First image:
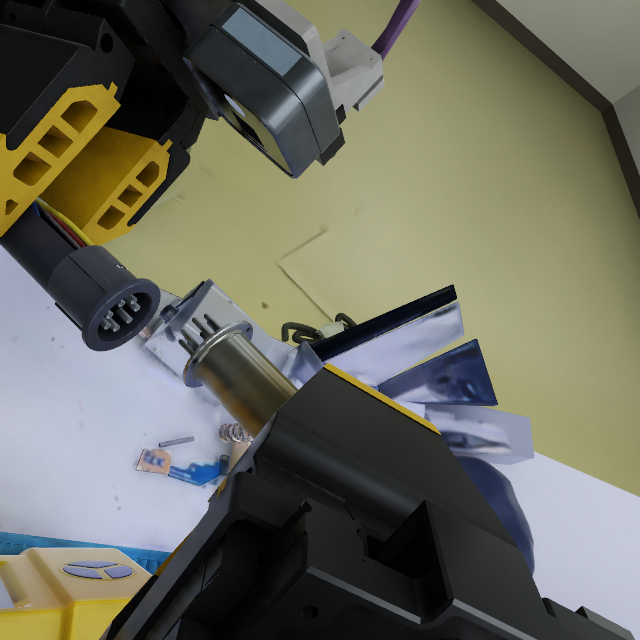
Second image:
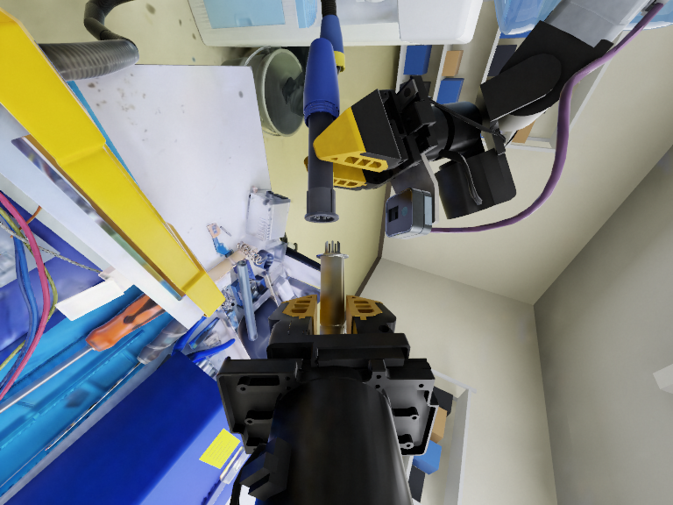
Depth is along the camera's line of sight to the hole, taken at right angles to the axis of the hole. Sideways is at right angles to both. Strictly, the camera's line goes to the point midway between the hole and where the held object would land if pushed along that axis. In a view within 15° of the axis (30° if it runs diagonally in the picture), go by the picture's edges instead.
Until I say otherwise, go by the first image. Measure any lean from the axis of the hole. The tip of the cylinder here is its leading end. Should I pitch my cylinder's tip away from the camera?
No.
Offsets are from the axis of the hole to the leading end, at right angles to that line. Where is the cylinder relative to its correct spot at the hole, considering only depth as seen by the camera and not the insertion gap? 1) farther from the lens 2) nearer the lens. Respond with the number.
1
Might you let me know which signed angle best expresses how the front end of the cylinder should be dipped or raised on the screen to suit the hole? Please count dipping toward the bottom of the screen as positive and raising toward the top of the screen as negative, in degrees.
+3°
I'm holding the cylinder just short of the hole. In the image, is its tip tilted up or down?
Up
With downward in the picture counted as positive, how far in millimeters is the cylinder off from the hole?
-13.1 mm
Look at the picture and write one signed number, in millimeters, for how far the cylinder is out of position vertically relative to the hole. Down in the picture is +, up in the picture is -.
-13.1 mm
